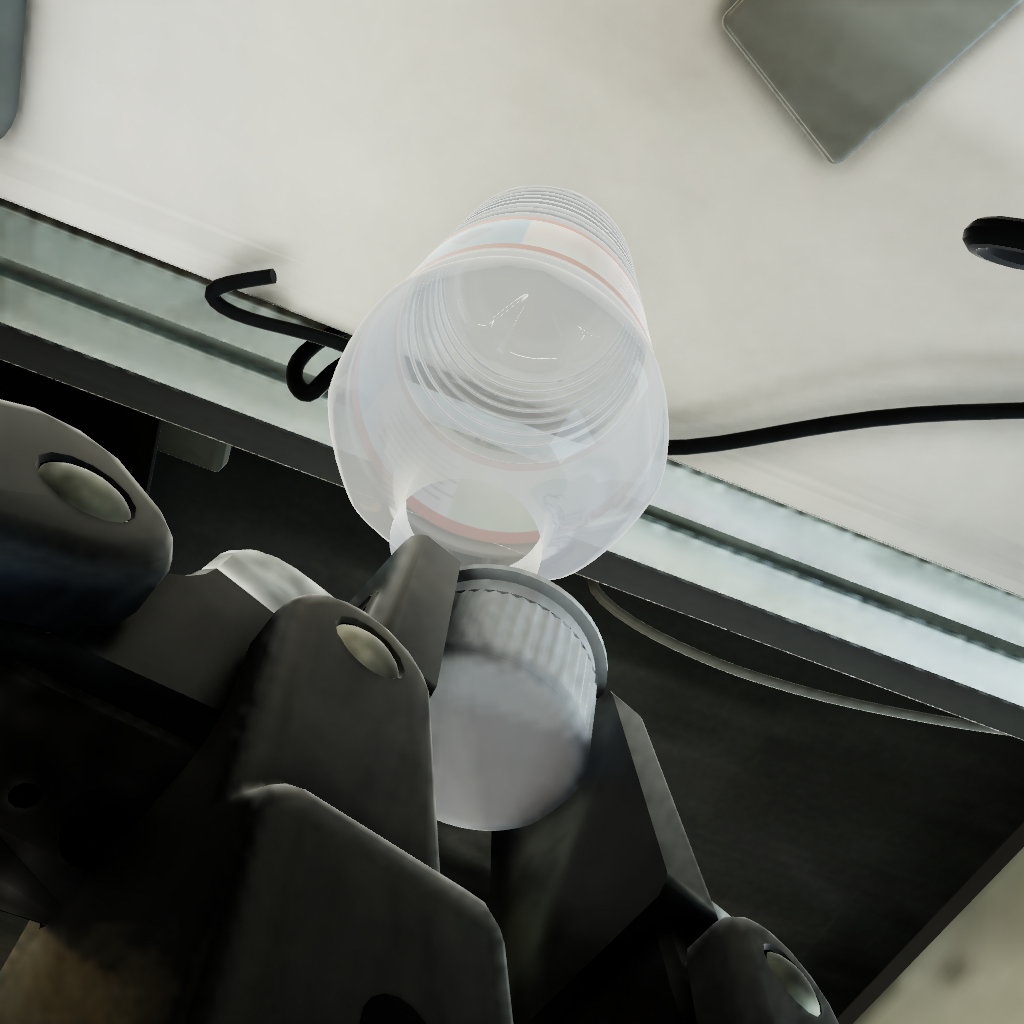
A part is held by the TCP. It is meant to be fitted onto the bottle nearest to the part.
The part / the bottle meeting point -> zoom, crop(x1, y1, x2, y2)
crop(260, 340, 720, 800)
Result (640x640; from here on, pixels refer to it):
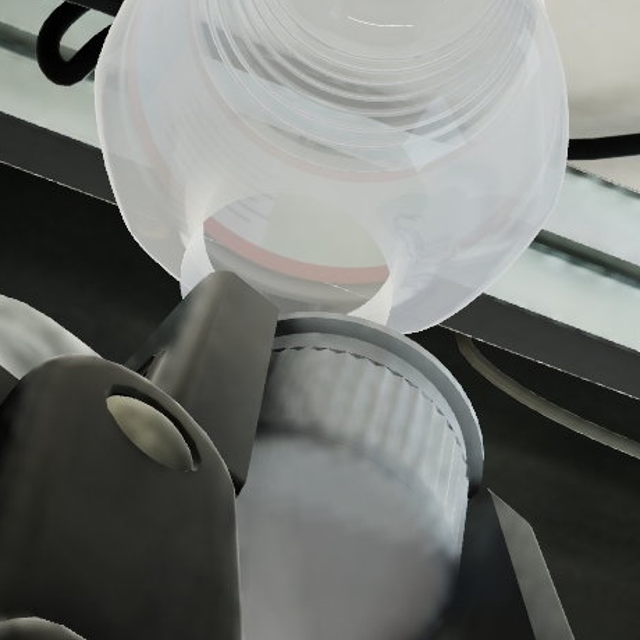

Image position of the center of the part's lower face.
(330, 443)

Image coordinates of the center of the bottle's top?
(300, 237)

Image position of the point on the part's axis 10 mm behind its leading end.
(308, 513)

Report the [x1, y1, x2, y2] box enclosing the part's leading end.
[184, 308, 484, 564]

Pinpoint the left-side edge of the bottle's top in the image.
(197, 215)

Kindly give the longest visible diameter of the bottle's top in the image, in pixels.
209

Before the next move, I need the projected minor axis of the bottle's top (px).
183

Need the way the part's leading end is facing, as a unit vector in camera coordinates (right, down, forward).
[0.17, -0.42, 0.89]

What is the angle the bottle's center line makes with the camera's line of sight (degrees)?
28

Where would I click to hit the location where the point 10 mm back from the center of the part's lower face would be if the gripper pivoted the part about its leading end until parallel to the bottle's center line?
(318, 517)

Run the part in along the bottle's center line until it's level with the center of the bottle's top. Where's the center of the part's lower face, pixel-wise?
(359, 272)

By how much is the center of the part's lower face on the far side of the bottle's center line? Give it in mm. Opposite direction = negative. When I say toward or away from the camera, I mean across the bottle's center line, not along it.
2.8

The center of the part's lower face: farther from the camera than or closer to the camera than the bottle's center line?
Farther

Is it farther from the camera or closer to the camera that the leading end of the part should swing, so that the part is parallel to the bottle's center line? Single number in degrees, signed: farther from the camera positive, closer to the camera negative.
-1

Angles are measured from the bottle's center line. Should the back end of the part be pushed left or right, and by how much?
Right, 5°

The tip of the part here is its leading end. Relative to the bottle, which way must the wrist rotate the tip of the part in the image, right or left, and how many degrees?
Left, 5 degrees
